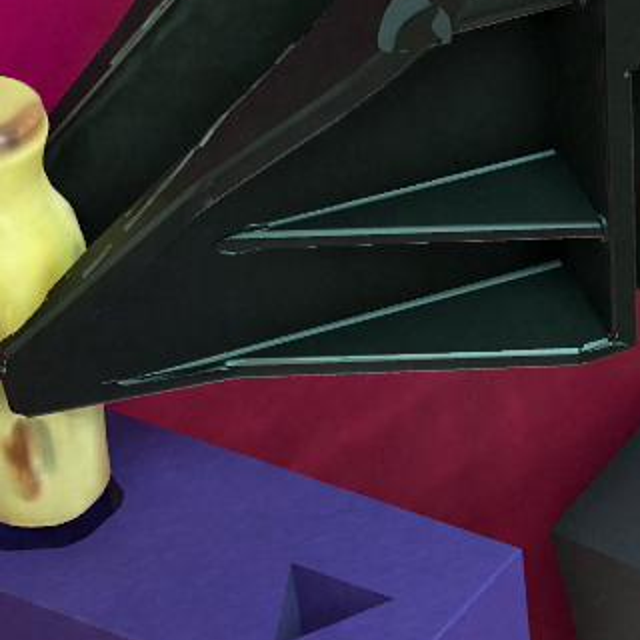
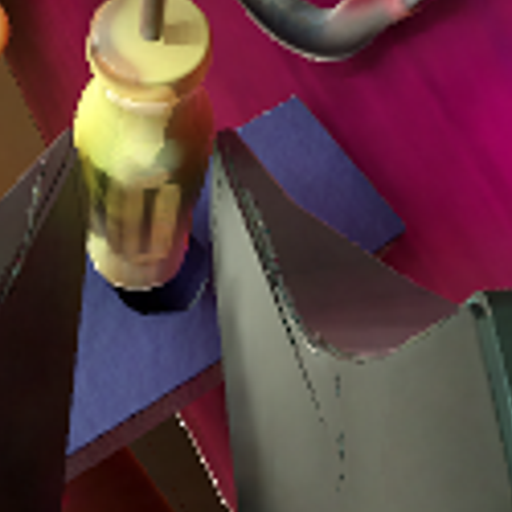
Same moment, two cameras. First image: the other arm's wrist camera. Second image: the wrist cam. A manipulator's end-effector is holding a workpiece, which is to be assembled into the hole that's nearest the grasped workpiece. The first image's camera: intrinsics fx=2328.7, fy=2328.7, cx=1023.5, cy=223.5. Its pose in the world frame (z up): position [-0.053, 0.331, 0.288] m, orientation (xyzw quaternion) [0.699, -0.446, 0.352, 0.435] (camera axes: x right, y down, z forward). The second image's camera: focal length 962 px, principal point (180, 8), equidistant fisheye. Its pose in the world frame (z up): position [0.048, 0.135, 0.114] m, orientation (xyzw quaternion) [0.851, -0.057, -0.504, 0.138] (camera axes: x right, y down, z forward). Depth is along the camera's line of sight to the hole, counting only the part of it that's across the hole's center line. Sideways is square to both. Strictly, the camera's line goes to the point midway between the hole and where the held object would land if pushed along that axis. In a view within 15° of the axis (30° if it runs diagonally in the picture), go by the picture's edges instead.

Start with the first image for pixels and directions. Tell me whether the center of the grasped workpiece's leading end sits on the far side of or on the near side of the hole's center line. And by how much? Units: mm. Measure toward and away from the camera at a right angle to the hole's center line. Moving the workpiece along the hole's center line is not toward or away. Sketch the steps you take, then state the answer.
The first image: leading end at (44, 487), hole at (46, 504)
The second image: leading end at (137, 248), hole at (156, 265)
Let g be the gap along the axis, d the offset away from the first image's camera, and s the offset to the right in the first image
s ≈ 0.3 mm
In the first image it looks 2.4 mm out along the axis: 0.79 g + 0.61 d = 2.4
In the second image it looks -4.4 mm across the axis (right is positive): 0.95 d + 0.31 s = -4.4
Solving: g = 6.7 mm, d = -4.7 mm
=> 4.7 mm to the near side
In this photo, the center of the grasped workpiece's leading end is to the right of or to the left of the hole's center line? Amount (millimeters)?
0.3 mm right
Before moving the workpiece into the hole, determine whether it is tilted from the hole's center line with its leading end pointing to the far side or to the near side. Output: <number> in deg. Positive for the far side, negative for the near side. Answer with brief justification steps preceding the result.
If it were straight, the workpiece would be seen about 53° from end-on
It's seen about 45° from end-on
Its tail end leans 53 - 45 = 8° to the near side, so its leading end points to the far side
=> 8
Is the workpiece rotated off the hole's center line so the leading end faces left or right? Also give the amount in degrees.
2° left
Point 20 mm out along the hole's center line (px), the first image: (21, 393)
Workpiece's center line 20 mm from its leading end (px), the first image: (25, 384)
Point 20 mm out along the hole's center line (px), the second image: (177, 220)
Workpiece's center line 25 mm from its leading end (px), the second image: (141, 186)
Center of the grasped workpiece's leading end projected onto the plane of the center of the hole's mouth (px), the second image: (131, 262)
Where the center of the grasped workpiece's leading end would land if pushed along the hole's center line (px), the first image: (53, 524)
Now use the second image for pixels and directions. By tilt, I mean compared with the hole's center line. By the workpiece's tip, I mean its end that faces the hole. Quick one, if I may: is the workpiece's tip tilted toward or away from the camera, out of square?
Away
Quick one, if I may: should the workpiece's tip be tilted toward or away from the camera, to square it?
Toward
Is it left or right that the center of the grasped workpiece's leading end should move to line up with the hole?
Right
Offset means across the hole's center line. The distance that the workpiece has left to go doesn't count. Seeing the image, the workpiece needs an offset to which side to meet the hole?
The right
